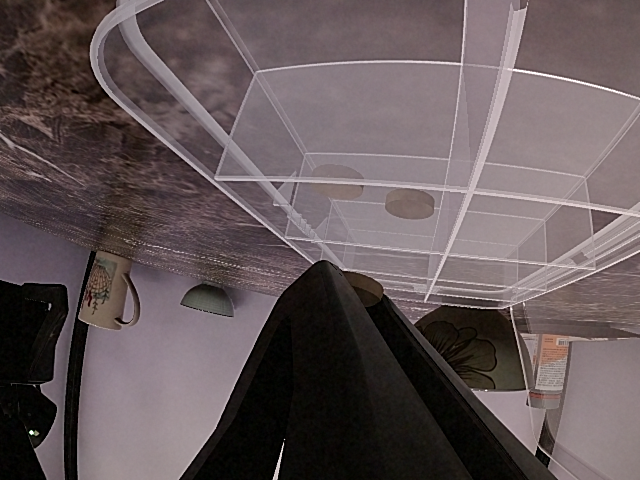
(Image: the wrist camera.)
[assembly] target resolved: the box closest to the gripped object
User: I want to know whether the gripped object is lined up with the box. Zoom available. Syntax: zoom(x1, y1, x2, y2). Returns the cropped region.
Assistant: zoom(180, 90, 500, 410)
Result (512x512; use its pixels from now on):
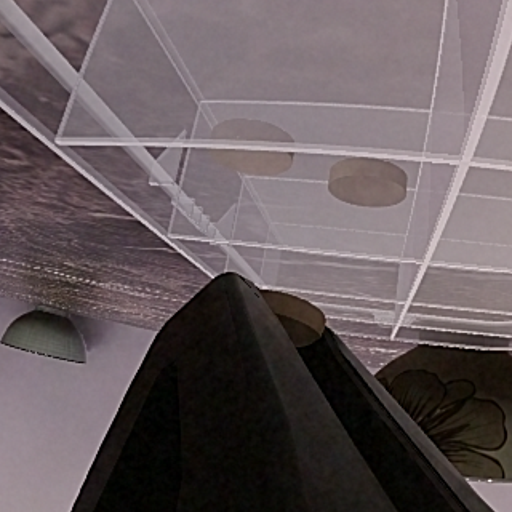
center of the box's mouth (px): x=303, y=274
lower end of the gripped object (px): x=283, y=300
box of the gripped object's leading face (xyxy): [239, 278, 328, 319]
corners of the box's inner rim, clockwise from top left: x=170, y=237, x=421, y=263, x=405, y=303, x=223, y=281
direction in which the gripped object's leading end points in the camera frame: [0.28, -0.85, 0.45]
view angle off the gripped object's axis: 68°
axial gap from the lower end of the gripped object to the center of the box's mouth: 0.44 cm
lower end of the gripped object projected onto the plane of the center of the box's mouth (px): x=288, y=268

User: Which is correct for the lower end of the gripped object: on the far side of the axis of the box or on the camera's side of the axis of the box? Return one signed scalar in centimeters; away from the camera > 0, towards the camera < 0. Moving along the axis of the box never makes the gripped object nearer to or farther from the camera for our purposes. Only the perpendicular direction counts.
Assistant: -0.27

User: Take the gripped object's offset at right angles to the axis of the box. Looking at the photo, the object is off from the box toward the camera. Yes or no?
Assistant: Yes

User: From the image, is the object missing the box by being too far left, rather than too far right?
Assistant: Yes

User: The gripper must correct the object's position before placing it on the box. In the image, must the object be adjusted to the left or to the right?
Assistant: To the right

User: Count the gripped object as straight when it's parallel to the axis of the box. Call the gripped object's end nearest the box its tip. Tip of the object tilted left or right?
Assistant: Right

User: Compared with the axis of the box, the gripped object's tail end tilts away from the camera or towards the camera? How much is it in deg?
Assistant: towards, 13°

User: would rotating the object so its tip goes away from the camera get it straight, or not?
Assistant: no
